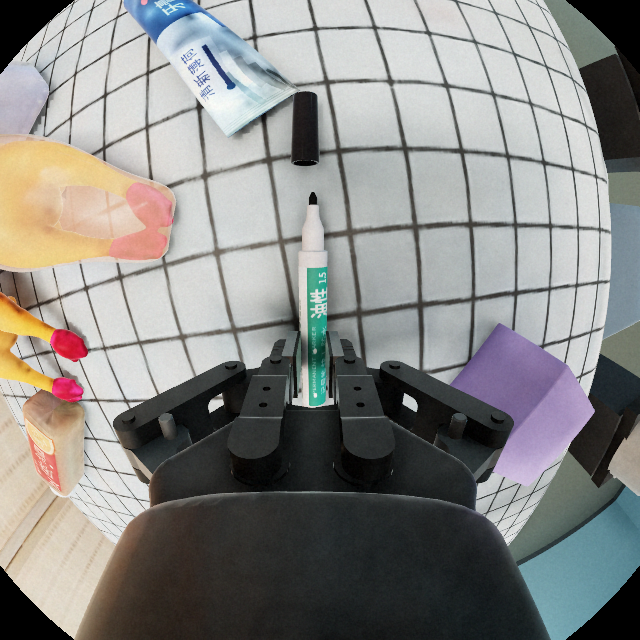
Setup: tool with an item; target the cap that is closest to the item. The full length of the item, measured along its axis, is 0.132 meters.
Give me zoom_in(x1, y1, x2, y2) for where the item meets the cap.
zoom_in(260, 140, 380, 260)
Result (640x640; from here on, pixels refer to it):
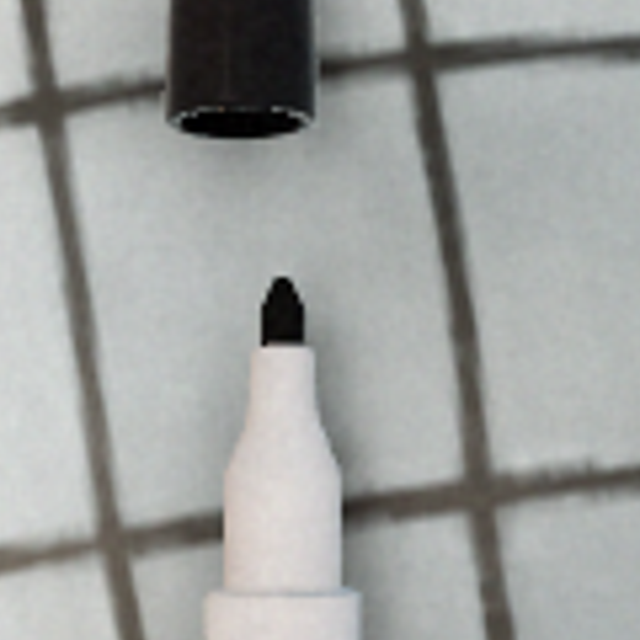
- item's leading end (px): [282, 278]
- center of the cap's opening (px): [241, 123]
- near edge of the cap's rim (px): [240, 108]
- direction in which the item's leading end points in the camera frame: [0.00, -0.96, -0.29]
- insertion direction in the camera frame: [0.00, -0.95, -0.31]
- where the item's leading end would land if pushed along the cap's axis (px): [282, 123]
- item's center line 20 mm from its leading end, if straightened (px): [283, 477]
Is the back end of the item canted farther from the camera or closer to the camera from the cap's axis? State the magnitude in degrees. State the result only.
1 deg closer
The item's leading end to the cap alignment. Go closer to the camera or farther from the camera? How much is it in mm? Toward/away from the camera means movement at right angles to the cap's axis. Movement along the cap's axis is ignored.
Can't tell exactly from this view: probably between 2.0 mm closer and 7.0 mm farther. I'd look again from closer, or from another side.
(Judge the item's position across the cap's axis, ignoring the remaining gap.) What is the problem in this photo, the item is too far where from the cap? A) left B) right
B
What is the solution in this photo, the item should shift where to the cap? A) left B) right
A
